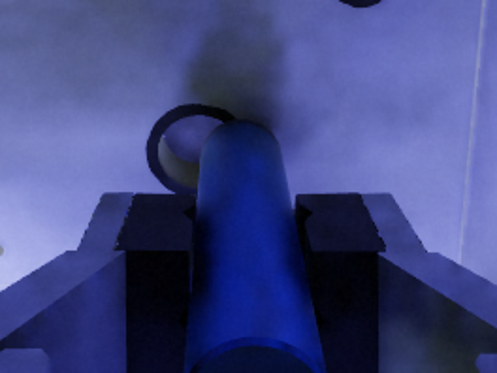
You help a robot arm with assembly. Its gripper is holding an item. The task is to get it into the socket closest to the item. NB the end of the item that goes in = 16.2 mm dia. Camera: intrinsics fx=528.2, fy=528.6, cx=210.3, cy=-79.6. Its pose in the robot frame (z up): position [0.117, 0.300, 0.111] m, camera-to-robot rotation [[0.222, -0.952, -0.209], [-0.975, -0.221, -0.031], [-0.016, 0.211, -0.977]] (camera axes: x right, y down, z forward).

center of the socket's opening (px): [199, 152]
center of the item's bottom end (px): [241, 156]
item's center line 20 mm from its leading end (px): [244, 223]
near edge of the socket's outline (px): [199, 115]
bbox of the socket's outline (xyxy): [157, 115, 240, 188]
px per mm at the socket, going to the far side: 4.3
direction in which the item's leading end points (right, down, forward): [0.03, -0.10, 0.99]
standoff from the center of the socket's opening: 2.8 mm
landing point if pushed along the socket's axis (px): [240, 147]
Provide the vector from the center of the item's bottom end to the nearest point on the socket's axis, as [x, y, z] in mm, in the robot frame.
[-3.1, 8.0, 0.0]
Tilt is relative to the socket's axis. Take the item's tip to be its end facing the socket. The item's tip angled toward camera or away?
away
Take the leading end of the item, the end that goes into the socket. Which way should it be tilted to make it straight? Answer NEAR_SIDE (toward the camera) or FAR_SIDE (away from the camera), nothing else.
NEAR_SIDE
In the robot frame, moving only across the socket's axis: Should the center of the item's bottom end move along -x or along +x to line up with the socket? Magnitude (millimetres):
3.1 mm -x
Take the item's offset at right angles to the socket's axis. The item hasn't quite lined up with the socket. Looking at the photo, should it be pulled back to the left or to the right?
It should be pulled back to the left.
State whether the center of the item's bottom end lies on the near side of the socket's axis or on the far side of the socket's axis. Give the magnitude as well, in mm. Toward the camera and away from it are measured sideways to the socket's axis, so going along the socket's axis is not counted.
1.2 mm to the near side
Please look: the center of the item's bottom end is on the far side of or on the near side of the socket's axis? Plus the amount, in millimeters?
1.2 mm to the near side
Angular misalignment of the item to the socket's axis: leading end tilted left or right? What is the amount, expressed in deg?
1° right
